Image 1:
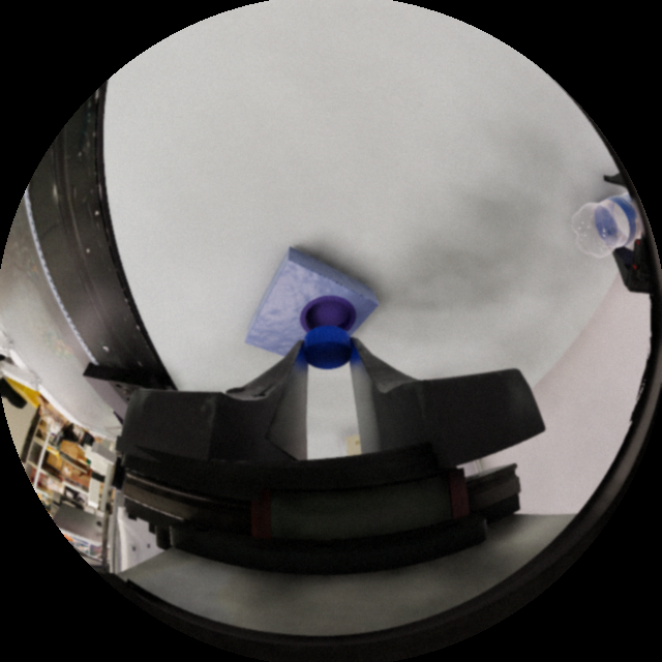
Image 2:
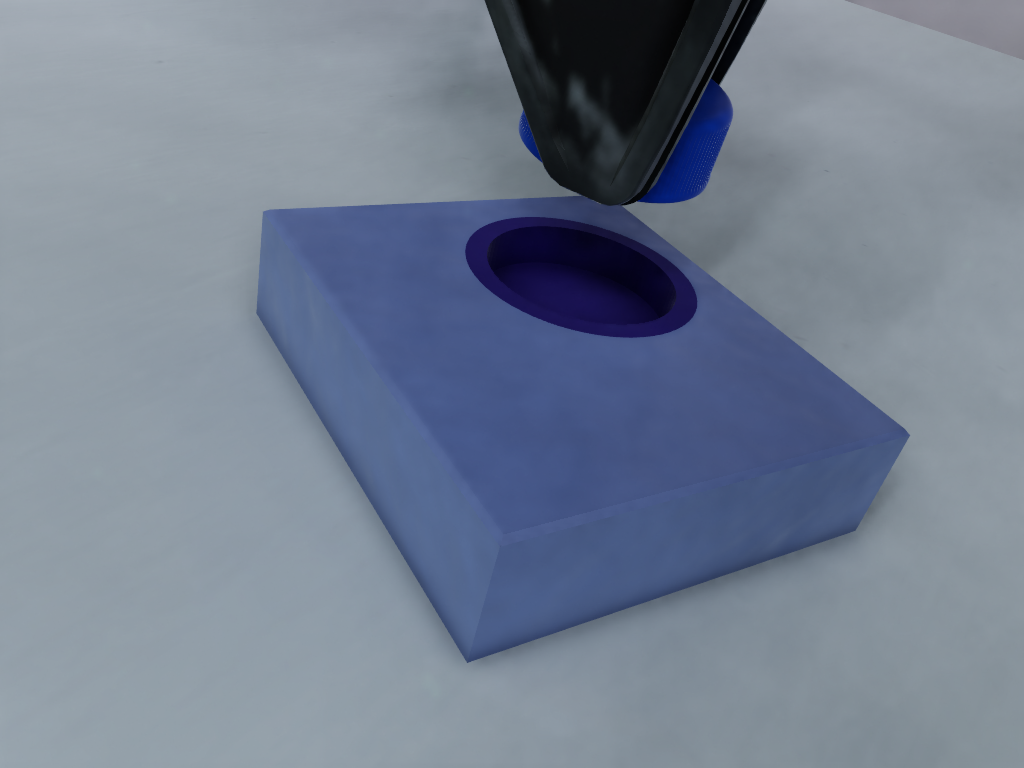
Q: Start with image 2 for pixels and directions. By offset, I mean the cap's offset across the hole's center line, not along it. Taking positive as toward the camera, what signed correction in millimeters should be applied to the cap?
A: -3 mm

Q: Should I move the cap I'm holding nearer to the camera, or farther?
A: I should move it farther.

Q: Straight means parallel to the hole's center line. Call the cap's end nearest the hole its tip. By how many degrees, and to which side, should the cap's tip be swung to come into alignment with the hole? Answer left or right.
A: 3 degrees, right

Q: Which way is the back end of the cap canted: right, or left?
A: It's canted right.

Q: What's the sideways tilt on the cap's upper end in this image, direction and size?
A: Right, 3°

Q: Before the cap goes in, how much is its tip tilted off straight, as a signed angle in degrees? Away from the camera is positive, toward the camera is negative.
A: +5°

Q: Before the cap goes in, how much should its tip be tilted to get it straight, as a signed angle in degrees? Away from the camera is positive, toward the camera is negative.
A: -5°

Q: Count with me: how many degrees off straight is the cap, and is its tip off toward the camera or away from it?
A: 5 degrees, away from the camera.
